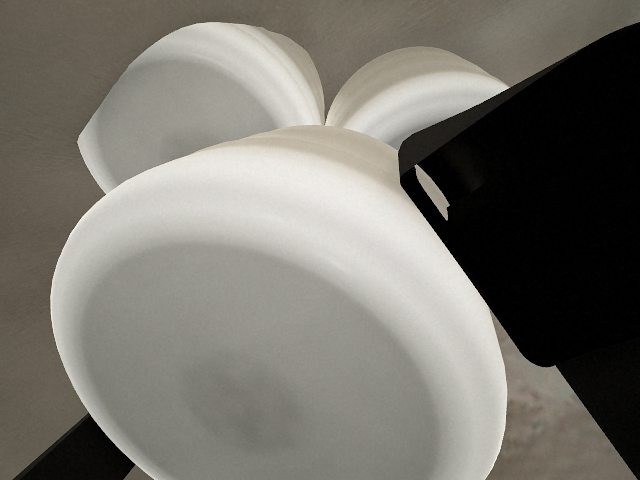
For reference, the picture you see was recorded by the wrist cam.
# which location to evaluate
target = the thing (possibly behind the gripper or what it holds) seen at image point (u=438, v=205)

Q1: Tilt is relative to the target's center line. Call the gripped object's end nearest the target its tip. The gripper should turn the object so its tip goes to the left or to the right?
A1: So the tip goes to the left.

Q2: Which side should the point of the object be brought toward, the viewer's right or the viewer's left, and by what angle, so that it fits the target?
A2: The viewer's left, 8°

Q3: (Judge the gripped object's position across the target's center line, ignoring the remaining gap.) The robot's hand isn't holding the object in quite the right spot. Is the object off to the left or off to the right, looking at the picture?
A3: It's off to the left.

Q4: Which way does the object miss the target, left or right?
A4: left

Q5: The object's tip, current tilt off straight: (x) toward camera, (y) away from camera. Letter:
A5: y

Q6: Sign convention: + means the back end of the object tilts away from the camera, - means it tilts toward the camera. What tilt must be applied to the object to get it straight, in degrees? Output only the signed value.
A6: +17
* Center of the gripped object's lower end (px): x=316, y=271
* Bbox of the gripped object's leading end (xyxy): [191, 125, 466, 377]
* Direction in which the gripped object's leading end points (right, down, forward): [0.24, -0.39, 0.89]
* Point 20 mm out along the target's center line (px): x=467, y=264
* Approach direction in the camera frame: [0.02, -0.62, 0.79]
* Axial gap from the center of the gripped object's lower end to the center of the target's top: 18.8 mm
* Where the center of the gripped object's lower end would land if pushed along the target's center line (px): x=318, y=216
